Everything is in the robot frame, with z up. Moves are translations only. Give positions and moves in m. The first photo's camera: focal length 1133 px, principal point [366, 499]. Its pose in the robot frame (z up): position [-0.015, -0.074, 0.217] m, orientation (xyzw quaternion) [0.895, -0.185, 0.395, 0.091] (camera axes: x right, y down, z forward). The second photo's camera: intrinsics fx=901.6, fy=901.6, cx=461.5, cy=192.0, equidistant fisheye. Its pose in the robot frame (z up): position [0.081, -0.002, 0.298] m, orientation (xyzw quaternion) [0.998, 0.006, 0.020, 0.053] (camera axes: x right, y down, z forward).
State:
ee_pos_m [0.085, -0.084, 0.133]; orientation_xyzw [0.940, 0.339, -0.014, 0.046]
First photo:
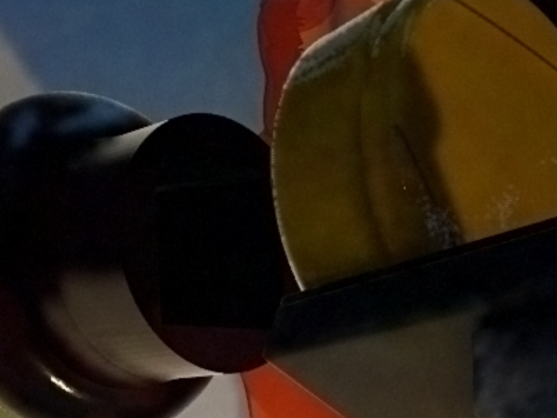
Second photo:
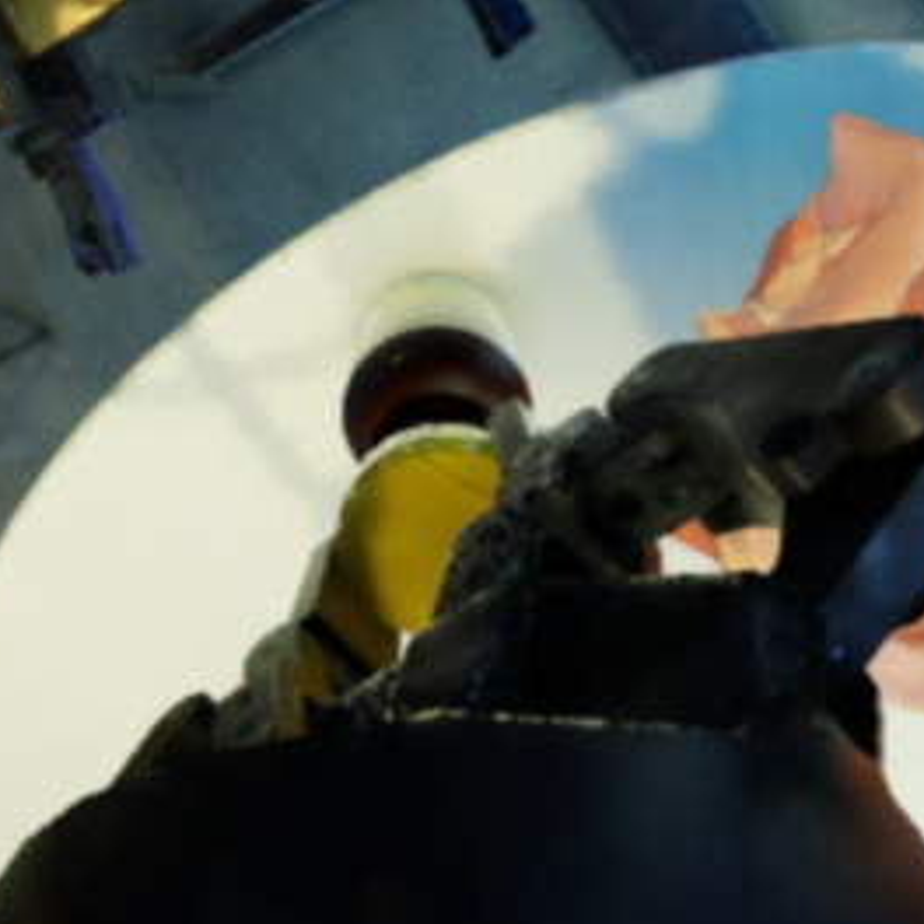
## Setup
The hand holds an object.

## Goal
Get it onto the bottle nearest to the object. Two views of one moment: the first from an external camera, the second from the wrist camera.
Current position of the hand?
[0.085, -0.084, 0.133]

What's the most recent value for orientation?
[0.940, 0.339, -0.014, 0.046]

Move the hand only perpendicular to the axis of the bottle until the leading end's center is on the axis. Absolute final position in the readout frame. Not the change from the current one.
[0.085, -0.084, 0.133]

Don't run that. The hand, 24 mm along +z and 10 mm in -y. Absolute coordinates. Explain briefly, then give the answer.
Now at [0.085, -0.084, 0.133]
Move by [0.000, -0.010, 0.024]
x: 0.085 + 0.000 = 0.085
y: -0.084 - 0.010 = -0.094
z: 0.133 + 0.024 = 0.157
So: [0.085, -0.094, 0.157]
